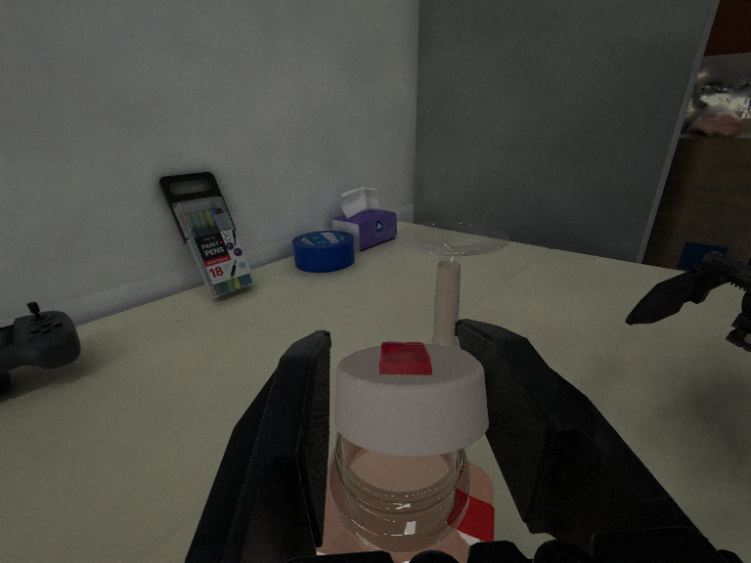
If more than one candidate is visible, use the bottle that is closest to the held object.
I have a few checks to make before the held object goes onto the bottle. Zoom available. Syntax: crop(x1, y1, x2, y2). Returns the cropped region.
crop(290, 270, 550, 530)
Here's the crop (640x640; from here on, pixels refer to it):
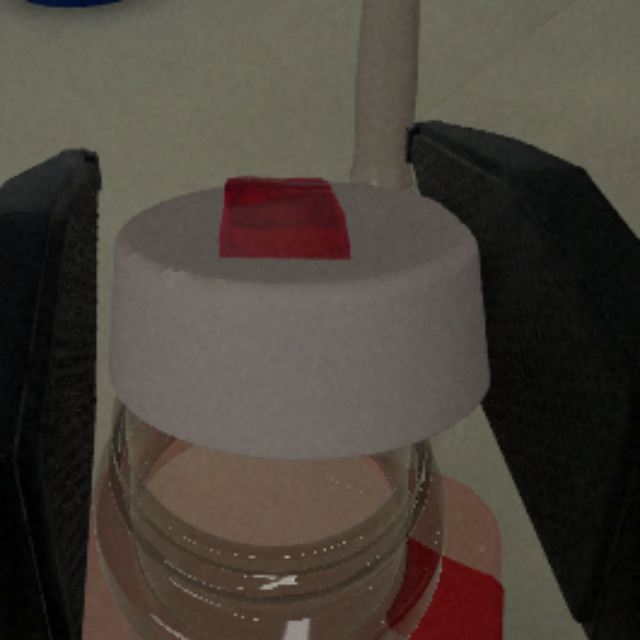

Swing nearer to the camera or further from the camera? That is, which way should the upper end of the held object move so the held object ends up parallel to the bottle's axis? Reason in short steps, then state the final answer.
If it were straight, the held object would be seen about 45° from end-on
It's seen about 65° from end-on
Its upper end leans 65 - 45 = 20° further from the camera, so its leading end points nearer to the camera
Final answer: Nearer

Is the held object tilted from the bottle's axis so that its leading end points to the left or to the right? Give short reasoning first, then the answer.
Leading end at (297, 355)
10 mm back along its center line: (293, 264)
If it were straight, that would be at (297, 281)
The difference has a component of 3.3 px to the left
At about 9.57 px/mm, that's 3.3 / 9.57 = 0.3 mm
Its upper end leans asin(0.3 / 10) = 2° that way, so its leading end points to the right
Final answer: Right

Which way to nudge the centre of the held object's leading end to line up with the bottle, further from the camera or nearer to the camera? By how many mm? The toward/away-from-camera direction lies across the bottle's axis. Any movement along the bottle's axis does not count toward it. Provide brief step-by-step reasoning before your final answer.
Leading end at (297, 355), bottle at (267, 407)
Gap along the axis ≈ 8.4 mm
Pushed straight on, it lands at (296, 412)
Its miss has a component of 3.7 px nearer to the camera
Scale that way ≈ 7.21 px/mm
Offset = 3.7 / 7.21 = 0.5 mm
Final answer: Further, 0.5 mm

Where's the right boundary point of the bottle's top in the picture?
(427, 413)

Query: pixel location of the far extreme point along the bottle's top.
(269, 298)

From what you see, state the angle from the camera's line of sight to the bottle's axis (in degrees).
42 deg
